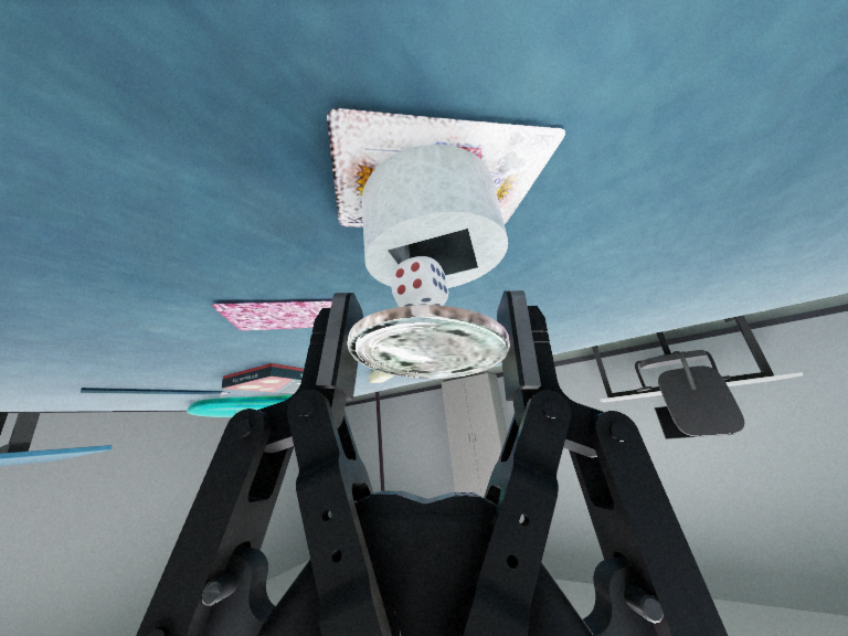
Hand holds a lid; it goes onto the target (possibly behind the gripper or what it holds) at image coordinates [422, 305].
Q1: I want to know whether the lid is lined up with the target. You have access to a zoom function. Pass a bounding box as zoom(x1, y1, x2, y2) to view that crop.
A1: zoom(290, 180, 560, 450)
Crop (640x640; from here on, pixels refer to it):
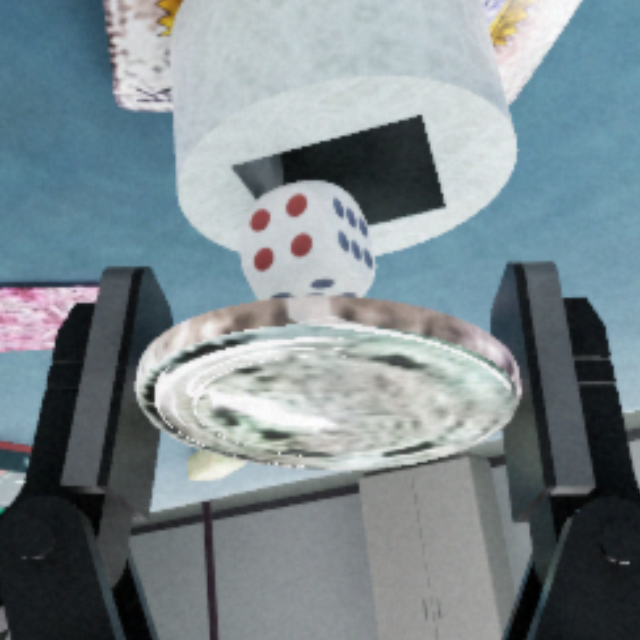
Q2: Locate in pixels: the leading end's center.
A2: (327, 391)
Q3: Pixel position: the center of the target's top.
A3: (314, 297)
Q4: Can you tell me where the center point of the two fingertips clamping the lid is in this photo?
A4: (327, 301)
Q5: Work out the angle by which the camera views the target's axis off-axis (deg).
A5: 67°
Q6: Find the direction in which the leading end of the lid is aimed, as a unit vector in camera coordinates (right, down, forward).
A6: [0.02, -0.88, 0.48]
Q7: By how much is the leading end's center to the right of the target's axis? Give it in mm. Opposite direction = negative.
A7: 0
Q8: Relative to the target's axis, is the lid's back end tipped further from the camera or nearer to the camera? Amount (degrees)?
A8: nearer, 9°
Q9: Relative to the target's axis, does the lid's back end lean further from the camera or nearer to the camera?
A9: nearer
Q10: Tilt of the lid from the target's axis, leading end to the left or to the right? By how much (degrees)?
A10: right, 7°
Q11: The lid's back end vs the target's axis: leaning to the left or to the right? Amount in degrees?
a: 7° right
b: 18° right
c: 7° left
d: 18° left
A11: c
